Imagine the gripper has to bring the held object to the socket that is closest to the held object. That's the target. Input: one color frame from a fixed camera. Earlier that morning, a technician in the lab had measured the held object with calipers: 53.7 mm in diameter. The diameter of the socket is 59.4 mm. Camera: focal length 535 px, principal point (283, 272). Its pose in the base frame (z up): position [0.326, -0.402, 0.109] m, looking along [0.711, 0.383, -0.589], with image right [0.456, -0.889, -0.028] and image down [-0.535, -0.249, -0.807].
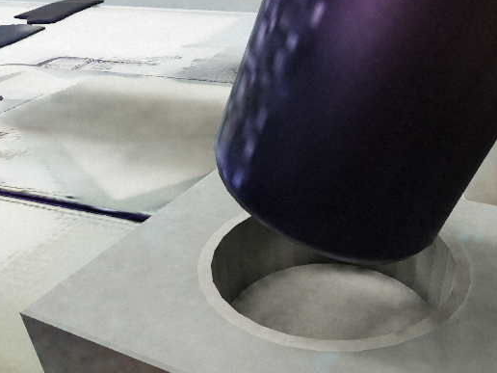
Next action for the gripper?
Swing the held object's top 22° to the left, pivoting on its bottom. Shift the held object 2.5 mm to the right. Then guide it straight in.
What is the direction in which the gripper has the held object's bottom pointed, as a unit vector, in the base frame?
[-0.12, 0.36, -0.93]
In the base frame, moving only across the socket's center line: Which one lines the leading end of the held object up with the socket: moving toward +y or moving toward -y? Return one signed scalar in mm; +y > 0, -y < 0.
-2.5
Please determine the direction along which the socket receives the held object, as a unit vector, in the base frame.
[0.00, 0.00, -1.00]
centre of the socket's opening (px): (331, 256)
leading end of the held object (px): (322, 190)
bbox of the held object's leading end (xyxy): [214, 130, 423, 267]
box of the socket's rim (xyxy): [211, 199, 456, 339]
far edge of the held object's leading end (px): (325, 143)
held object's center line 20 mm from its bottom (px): (360, 111)
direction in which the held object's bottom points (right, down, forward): [-0.35, 0.72, 0.60]
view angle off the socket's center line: 56°
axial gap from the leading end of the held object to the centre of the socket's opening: 17.9 mm
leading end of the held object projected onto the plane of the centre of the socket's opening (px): (321, 255)
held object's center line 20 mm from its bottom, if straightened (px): (324, 103)
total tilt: 22°
